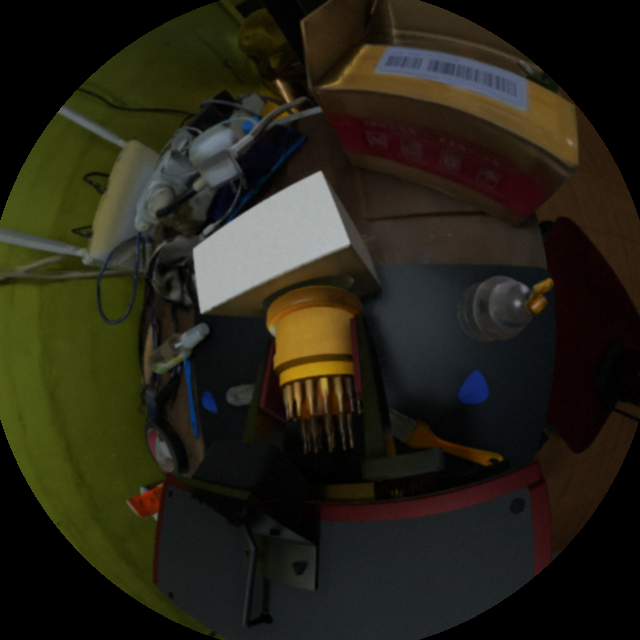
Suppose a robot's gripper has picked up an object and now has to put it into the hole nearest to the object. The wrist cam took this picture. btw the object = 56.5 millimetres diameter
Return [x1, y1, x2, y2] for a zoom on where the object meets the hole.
[140, 180, 420, 460]
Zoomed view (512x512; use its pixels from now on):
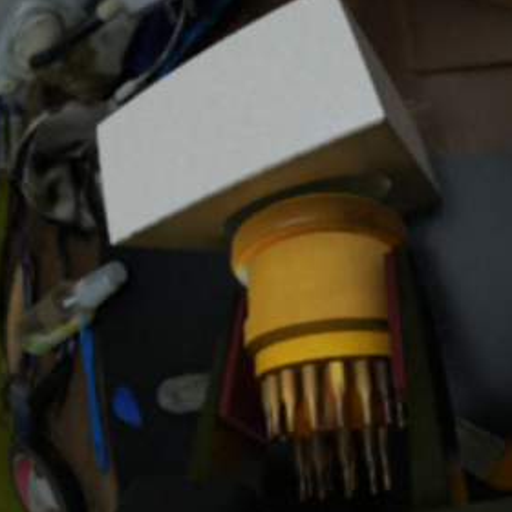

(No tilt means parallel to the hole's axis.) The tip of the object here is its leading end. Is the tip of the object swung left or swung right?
It's swung right.

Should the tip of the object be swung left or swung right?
It should be swung left.

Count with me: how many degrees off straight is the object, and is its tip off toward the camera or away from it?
21 degrees, away from the camera.

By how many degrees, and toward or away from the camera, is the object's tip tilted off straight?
21 degrees, away from the camera.

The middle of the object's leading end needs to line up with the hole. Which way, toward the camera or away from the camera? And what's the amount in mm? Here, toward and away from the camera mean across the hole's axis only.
Unclear from this view: somewhere between 3.0 mm toward and 8.0 mm away. I'd look again from closer, or from another side.
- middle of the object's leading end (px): [319, 242]
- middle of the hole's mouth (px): [306, 210]
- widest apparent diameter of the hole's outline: 177 px
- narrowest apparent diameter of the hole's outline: 45 px
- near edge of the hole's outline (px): [298, 184]
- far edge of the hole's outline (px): [311, 227]
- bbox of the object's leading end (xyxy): [234, 190, 402, 279]
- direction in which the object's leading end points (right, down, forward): [-0.10, -0.87, 0.48]
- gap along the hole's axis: 11.5 mm
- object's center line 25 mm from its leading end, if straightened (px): [340, 316]
